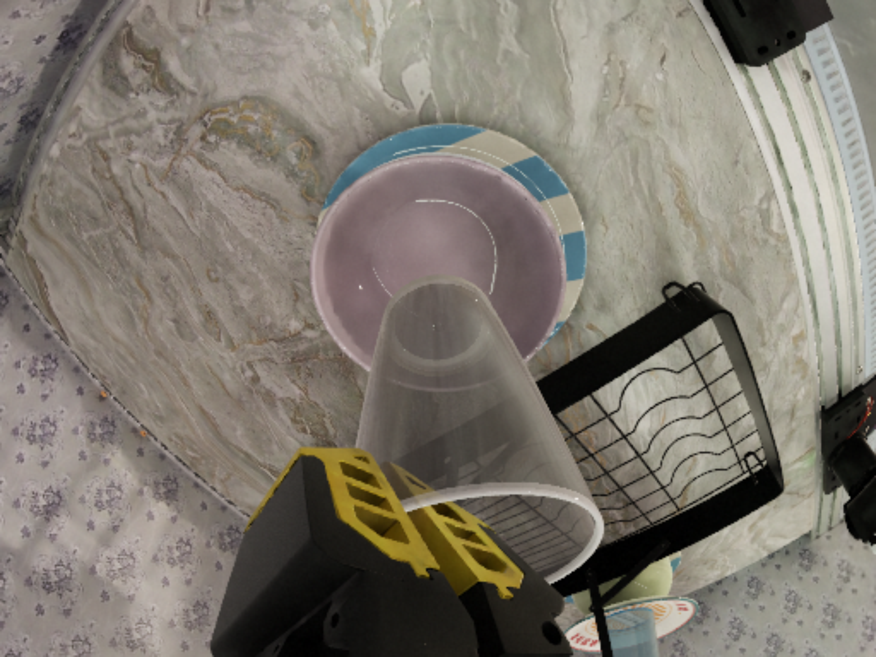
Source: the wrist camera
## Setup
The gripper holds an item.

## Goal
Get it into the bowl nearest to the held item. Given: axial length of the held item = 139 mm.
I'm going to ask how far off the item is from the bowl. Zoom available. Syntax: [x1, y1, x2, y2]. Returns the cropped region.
[100, 80, 630, 610]
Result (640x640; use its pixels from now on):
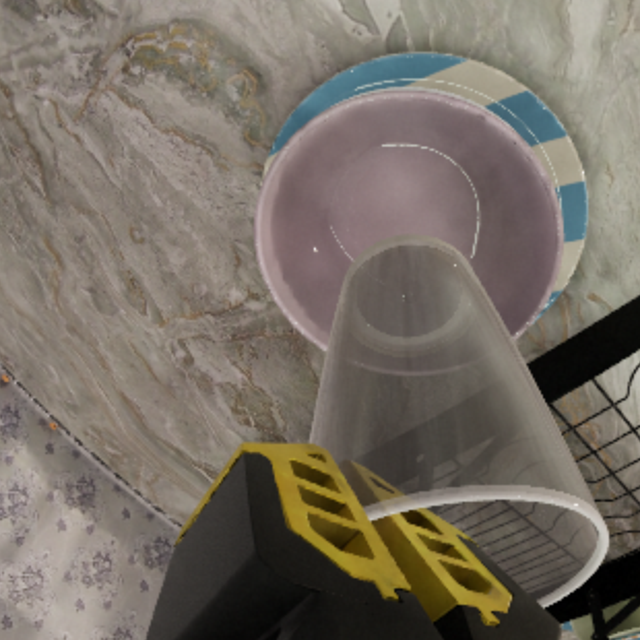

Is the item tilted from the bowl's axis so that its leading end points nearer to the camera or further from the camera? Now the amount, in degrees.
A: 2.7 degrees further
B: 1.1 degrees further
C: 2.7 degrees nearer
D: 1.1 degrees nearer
C

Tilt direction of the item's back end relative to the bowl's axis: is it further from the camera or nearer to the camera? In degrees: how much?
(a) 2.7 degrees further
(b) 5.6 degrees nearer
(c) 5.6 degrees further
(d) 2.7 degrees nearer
a

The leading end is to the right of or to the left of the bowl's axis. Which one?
right

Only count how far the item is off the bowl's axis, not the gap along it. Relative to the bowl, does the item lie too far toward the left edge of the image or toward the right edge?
It lies too far toward the right edge.

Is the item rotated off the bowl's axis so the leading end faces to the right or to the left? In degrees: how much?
left, 9.0 degrees

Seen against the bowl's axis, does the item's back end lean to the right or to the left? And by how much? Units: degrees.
right, 9.0 degrees

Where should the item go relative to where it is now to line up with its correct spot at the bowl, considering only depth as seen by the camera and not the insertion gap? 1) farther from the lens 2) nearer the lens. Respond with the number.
2

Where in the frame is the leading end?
[409, 293]

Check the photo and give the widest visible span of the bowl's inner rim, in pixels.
298 px

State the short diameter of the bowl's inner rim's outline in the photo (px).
271 px

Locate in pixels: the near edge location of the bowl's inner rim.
[429, 100]

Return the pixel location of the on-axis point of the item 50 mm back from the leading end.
[419, 365]

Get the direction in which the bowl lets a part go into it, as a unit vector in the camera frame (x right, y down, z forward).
[0.07, -0.50, 0.86]

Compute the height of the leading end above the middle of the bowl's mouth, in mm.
22 mm

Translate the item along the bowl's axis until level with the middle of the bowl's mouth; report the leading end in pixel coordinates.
[412, 271]
